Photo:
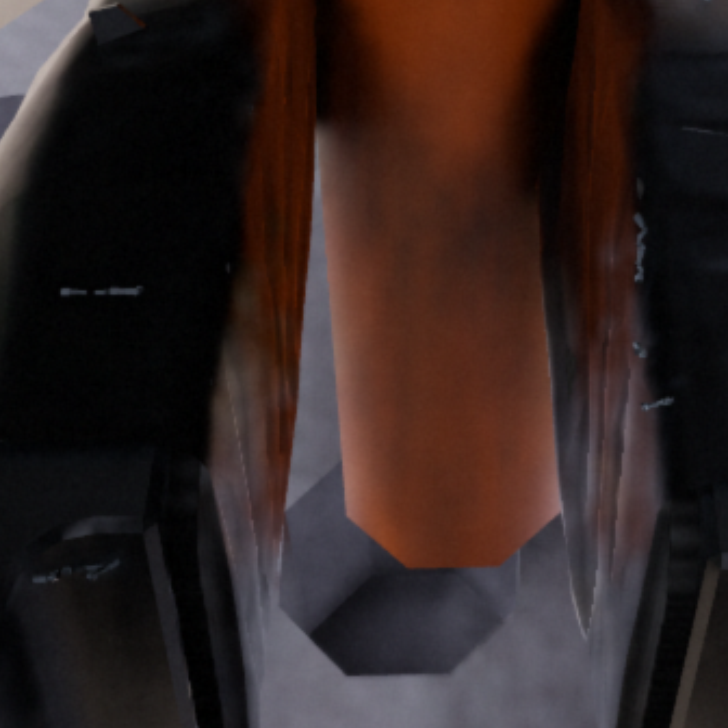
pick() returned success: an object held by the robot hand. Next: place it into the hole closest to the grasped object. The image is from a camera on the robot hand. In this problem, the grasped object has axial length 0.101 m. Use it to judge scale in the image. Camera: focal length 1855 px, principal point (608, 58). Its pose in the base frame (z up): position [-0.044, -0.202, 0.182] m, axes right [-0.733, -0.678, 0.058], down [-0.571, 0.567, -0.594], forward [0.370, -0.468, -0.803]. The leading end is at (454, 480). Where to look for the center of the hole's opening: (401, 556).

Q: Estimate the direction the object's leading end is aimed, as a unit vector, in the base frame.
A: [-0.16, 0.16, -0.97]
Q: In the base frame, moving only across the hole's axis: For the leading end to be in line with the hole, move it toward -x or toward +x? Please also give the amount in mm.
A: 2 mm +x
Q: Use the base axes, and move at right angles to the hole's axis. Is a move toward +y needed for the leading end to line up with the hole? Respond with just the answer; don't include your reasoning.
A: Yes
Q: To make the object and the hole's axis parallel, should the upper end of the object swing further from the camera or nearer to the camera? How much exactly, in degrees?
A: 13° nearer
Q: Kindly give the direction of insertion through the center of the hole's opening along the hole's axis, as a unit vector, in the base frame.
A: [0.00, 0.00, -1.00]
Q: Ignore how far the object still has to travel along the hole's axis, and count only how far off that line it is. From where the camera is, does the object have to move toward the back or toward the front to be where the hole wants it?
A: front
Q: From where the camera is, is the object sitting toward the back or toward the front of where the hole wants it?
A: back
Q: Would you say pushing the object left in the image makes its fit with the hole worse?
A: No
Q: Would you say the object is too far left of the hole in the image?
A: No
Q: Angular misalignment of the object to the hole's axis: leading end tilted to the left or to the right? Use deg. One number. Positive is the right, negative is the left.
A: -1
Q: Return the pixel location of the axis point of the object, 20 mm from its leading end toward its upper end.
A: (451, 291)
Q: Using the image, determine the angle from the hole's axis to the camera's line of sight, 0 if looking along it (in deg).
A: 22
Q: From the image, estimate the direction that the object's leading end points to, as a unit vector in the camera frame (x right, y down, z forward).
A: [-0.05, 0.76, 0.65]
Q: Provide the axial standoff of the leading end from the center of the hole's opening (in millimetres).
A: 10
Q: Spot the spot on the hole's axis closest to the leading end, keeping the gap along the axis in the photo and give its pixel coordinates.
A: (397, 505)
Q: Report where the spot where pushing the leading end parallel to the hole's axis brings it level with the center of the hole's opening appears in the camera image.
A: (455, 531)
